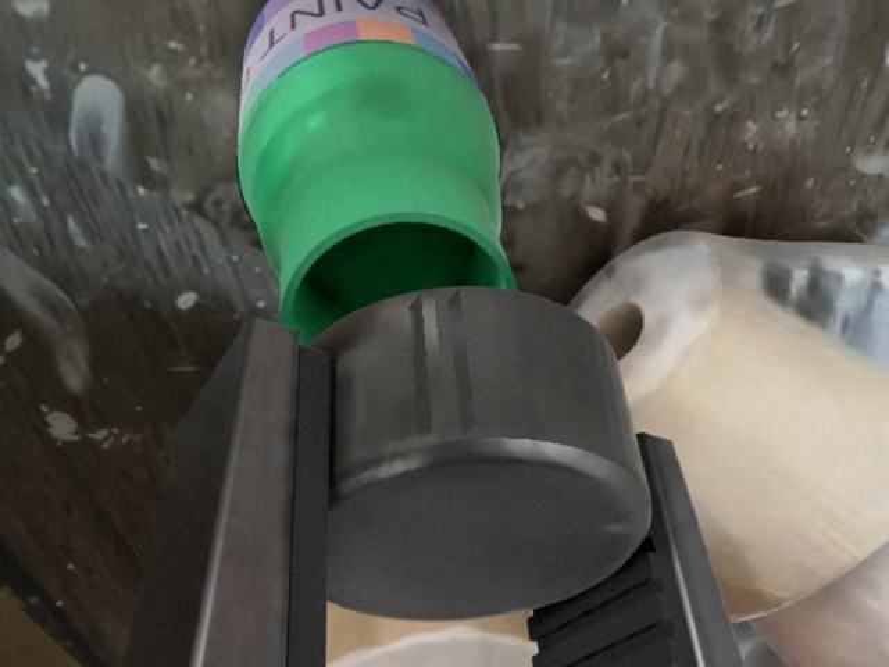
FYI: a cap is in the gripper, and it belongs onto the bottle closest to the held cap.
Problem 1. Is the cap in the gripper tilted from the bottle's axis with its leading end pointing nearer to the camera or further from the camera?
Nearer
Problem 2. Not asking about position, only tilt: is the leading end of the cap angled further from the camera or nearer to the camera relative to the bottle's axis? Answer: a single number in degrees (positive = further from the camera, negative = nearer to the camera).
-11
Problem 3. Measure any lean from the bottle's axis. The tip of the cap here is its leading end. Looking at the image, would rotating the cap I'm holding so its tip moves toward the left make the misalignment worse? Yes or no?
No
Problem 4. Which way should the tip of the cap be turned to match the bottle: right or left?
Left
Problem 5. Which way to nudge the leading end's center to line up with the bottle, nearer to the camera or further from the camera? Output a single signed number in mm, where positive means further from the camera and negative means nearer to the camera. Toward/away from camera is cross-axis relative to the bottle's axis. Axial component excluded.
-1.8
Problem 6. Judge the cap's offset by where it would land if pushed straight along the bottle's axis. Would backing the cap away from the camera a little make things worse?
Yes
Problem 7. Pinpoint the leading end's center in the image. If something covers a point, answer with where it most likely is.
[451, 400]
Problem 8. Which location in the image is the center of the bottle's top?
[401, 317]
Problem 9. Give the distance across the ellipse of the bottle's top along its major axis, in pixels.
241
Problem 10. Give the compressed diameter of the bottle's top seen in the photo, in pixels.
191
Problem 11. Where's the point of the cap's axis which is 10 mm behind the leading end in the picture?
[460, 482]
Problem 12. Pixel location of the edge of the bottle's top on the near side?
[377, 214]
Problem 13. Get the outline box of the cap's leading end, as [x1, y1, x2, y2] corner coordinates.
[282, 284, 618, 486]
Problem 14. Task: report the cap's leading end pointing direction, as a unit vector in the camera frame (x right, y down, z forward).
[-0.08, -0.76, 0.65]
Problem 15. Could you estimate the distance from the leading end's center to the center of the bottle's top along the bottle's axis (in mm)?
14.1
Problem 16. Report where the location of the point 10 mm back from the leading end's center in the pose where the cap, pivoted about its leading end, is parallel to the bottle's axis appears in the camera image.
[468, 468]
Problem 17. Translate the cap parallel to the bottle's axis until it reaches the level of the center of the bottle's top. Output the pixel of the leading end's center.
[432, 322]
